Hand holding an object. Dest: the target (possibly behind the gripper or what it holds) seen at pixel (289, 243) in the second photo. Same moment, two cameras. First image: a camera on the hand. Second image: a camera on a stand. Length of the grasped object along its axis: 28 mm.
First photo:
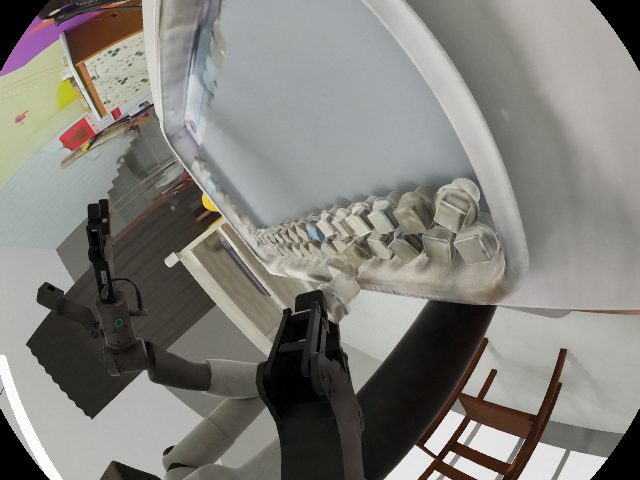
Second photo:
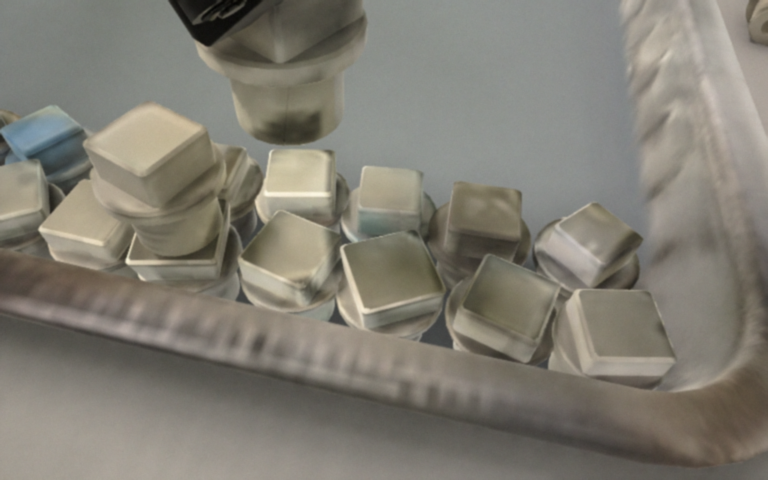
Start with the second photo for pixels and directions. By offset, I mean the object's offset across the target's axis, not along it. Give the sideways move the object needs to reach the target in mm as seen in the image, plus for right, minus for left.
-4 mm
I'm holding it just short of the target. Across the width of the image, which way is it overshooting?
To the right.
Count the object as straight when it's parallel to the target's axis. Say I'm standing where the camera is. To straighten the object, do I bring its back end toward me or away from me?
Away
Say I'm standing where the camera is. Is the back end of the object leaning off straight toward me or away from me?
Toward
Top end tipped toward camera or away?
toward
